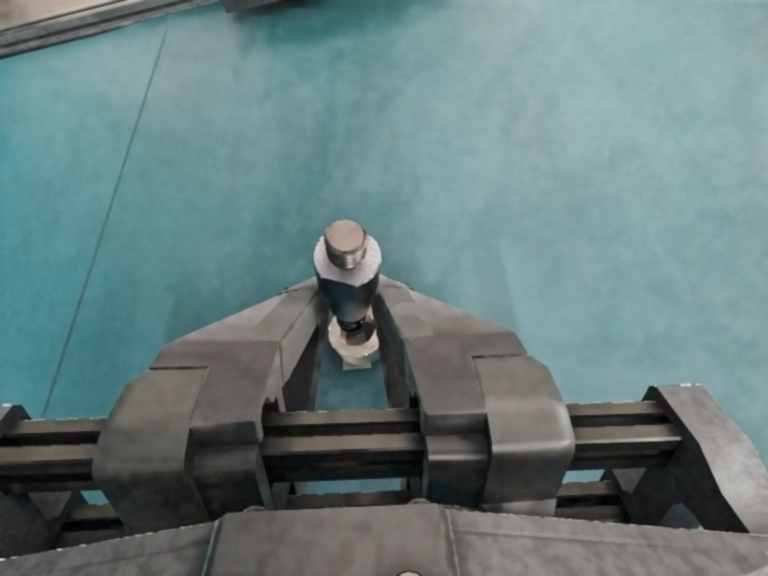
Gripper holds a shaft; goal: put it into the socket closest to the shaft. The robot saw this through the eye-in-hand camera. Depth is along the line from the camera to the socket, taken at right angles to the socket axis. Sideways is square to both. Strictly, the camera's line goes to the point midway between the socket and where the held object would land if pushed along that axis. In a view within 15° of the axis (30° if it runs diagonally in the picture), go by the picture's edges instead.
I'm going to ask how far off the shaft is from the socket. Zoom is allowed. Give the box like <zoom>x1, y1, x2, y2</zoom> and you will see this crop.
<zoom>270, 260, 380, 370</zoom>
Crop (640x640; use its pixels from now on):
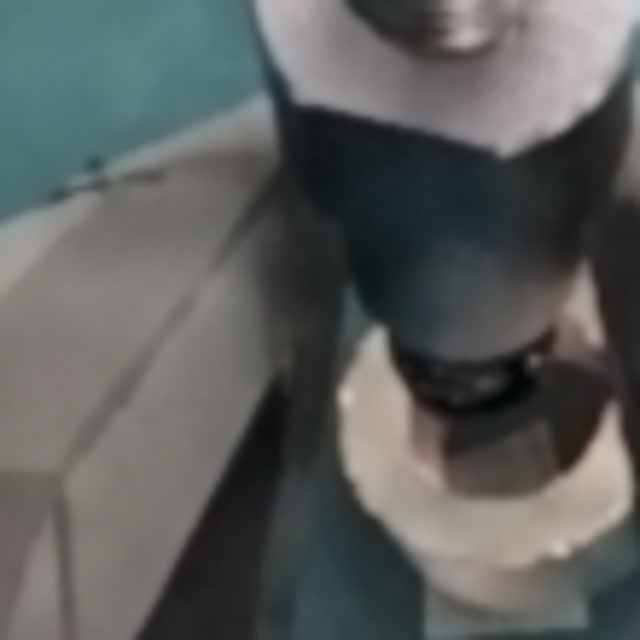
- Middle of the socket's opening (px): (506, 401)
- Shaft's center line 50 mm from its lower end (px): (452, 27)
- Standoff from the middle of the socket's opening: 0.008 m
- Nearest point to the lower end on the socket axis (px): (478, 354)
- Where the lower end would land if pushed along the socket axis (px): (502, 399)

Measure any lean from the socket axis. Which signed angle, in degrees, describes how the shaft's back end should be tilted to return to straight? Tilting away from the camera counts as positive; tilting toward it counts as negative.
+11°

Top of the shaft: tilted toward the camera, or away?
Toward

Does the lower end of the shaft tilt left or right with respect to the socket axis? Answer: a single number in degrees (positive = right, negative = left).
-9
